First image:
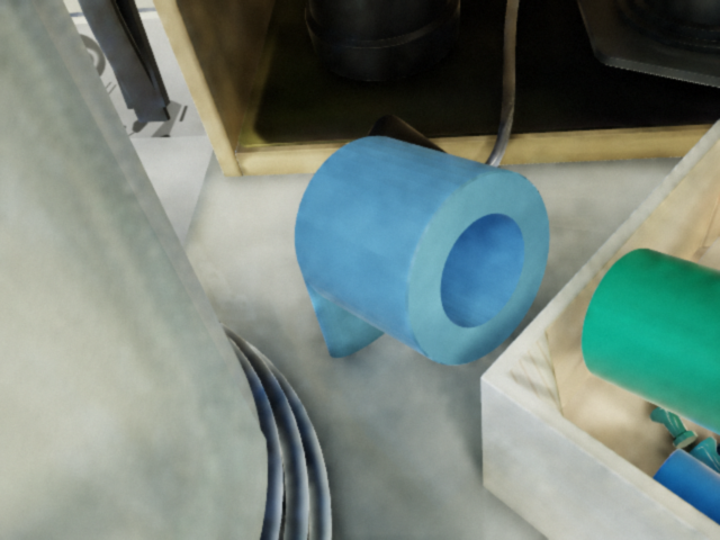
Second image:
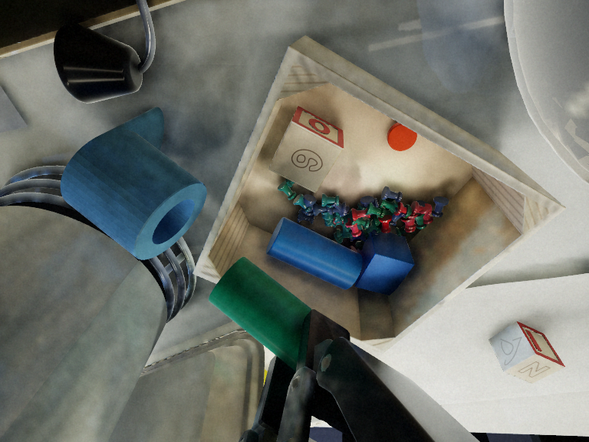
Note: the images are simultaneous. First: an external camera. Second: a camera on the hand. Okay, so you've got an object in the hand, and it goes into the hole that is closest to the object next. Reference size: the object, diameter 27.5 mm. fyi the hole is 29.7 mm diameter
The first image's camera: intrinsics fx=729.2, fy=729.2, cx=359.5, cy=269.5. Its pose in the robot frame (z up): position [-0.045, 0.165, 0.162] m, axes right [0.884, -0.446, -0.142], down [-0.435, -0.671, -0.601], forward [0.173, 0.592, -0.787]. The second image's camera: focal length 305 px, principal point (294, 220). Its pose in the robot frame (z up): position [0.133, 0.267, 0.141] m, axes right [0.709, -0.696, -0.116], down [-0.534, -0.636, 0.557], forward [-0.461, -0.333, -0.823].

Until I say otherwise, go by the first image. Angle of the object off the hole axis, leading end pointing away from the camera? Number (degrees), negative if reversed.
1
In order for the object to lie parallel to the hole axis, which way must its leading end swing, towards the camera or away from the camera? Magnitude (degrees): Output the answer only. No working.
towards, 1°
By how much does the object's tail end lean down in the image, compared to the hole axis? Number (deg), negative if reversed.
-1
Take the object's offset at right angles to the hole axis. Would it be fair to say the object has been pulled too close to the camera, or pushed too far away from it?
pulled
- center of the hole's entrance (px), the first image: (484, 271)
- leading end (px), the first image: (622, 313)
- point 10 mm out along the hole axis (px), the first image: (515, 284)
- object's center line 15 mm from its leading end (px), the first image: (693, 340)
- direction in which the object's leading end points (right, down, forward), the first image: [-0.61, -0.29, 0.73]
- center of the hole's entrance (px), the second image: (174, 221)
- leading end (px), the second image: (226, 277)
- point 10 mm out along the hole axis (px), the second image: (189, 233)
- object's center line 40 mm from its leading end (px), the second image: (289, 328)
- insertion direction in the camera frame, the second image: [-0.80, -0.60, 0.07]
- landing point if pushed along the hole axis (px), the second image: (164, 229)
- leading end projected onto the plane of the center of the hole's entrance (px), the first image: (473, 253)
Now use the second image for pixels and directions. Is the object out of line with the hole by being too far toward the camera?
Yes
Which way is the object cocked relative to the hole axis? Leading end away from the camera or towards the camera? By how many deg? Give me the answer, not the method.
away, 1°
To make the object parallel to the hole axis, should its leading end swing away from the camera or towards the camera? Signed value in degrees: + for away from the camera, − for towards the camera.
-1
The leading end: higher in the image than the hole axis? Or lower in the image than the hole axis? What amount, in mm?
lower, 6.1 mm
